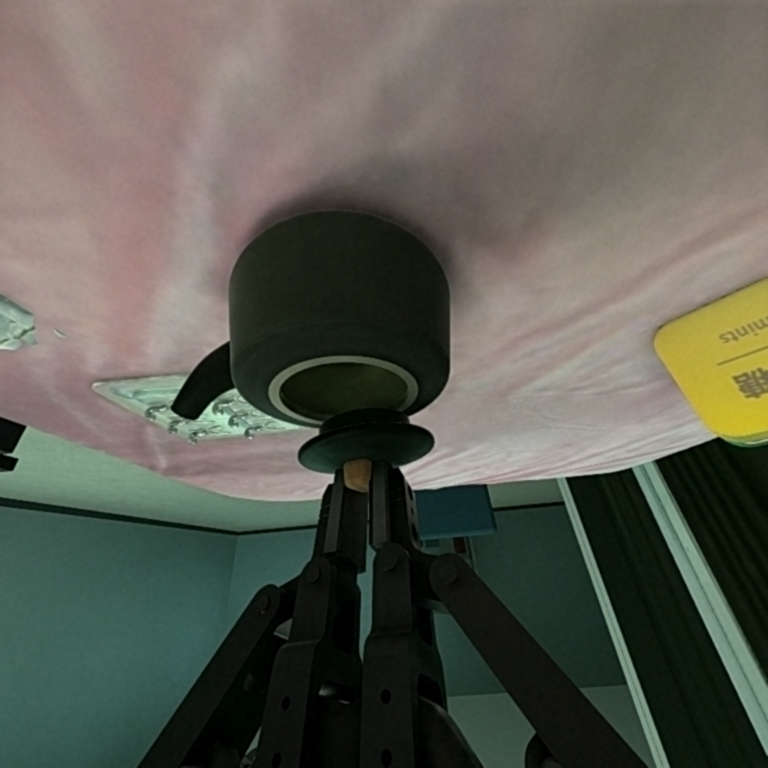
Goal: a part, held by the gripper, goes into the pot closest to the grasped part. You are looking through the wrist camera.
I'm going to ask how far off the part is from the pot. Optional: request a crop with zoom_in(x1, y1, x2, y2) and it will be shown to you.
zoom_in(200, 320, 460, 580)
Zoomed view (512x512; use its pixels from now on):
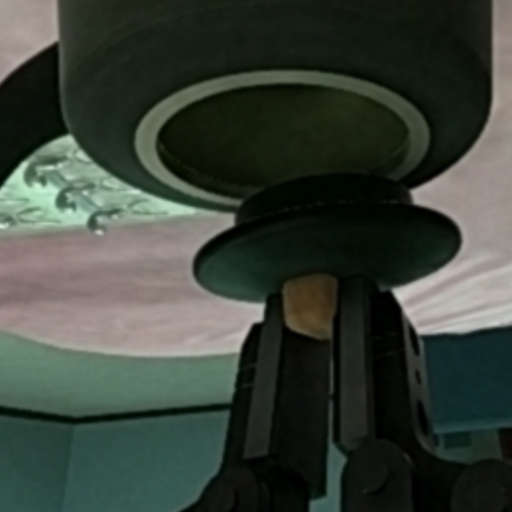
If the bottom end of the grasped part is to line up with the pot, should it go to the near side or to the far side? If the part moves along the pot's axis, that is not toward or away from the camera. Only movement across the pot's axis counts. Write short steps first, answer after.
Leading end at (324, 212), pot at (287, 153)
Gap along the axis ≈ 3.1 mm
Pushed straight in, it lands at (324, 200)
Its miss has a component of 47.4 px to the far side
Scale that way ≈ 1.93 px/mm
Offset = 47.4 / 1.93 = 24.6 mm
Answer: near side
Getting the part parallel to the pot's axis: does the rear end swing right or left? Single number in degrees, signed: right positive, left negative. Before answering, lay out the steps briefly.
Leading end at (324, 212)
20 mm back along its center line: (334, 296)
If it were straight, that would be at (329, 297)
The difference has a component of 5.1 px right
At about 4.56 px/mm, that's 5.1 / 4.56 = 1.1 mm
Its rear end leans asin(1.1 / 20) = 3° that way, so its leading end points left
Answer: -3
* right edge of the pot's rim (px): (411, 149)
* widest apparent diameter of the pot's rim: 256 px
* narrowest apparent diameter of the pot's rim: 118 px
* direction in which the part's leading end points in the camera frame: [-0.13, -0.86, 0.50]
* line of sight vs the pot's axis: 63°
